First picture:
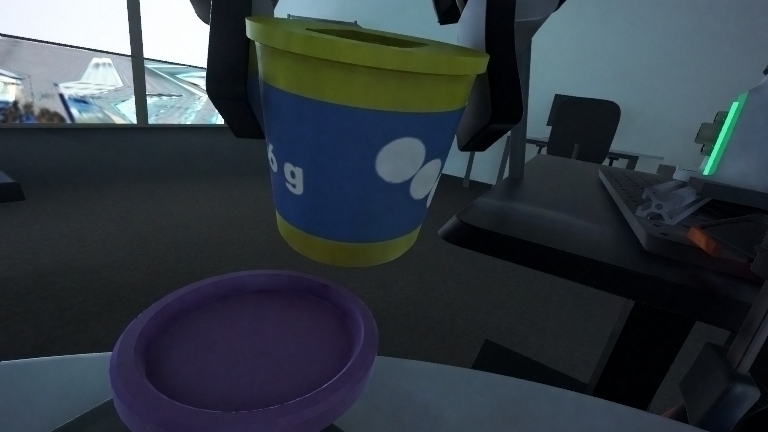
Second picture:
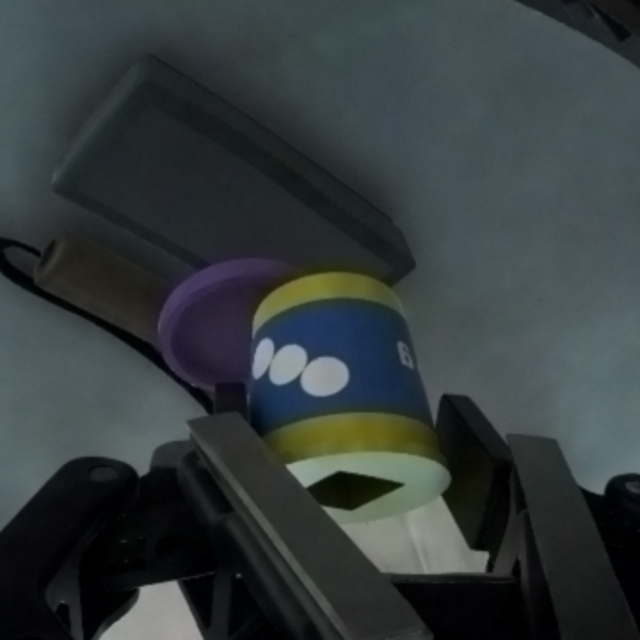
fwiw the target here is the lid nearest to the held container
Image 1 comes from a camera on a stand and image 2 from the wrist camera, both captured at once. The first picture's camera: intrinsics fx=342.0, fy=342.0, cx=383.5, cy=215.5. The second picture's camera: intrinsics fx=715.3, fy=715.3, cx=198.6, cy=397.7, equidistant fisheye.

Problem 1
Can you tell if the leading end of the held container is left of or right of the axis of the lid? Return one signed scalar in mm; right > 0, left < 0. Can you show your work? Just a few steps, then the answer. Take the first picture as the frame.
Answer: Leading end at (349, 224), lid at (261, 323)
Gap along the axis ≈ 15.6 mm
Pushed straight in, it lands at (343, 274)
Its miss has a component of 76.1 px right
Scale that way ≈ 4.03 px/mm
Offset = 76.1 / 4.03 = 18.9 mm
Answer: 18.9

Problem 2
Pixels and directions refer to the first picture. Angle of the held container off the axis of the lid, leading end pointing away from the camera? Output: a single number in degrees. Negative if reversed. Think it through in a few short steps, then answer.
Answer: If it were straight, the held container would be seen about 70° from end-on
It's seen about 57° from end-on
Its rear end leans 70 - 57 = 13° toward the camera, so its leading end points away from the camera
Answer: 13

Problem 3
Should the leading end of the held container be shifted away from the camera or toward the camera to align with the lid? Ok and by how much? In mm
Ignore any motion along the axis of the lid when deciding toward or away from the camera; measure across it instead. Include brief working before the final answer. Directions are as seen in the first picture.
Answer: The first picture: leading end at (349, 224), lid at (261, 323)
The second picture: leading end at (327, 315), lid at (247, 339)
Let g be the gap along the axis, d the offset away from the first picture's camera, and s the offset to the right in the first picture
s ≈ 18.9 mm
In the first picture it looks 24.6 mm out along the axis: 0.81 g + 0.59 d - 0.08 s = 24.6
In the second picture it looks -3.9 mm out along the axis: 0.71 g - 0.7 d + 0.07 s = -3.9
Solving: g = 15.4 mm, d = 23.1 mm
Answer: Toward, 23.1 mm

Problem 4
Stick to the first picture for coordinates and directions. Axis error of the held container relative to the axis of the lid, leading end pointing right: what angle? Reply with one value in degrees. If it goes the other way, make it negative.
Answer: 2
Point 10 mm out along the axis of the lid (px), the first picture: (263, 282)
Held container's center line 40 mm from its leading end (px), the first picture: (366, 70)
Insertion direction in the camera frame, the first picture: [-0.14, 0.94, 0.31]
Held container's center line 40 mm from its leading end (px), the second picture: (342, 462)
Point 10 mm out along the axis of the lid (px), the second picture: (249, 364)
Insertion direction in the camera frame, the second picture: [-0.03, -0.77, 0.64]
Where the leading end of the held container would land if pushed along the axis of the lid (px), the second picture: (318, 276)

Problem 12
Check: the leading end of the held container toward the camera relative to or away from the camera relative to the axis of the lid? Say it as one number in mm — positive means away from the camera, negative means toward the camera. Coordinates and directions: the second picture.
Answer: -19.8
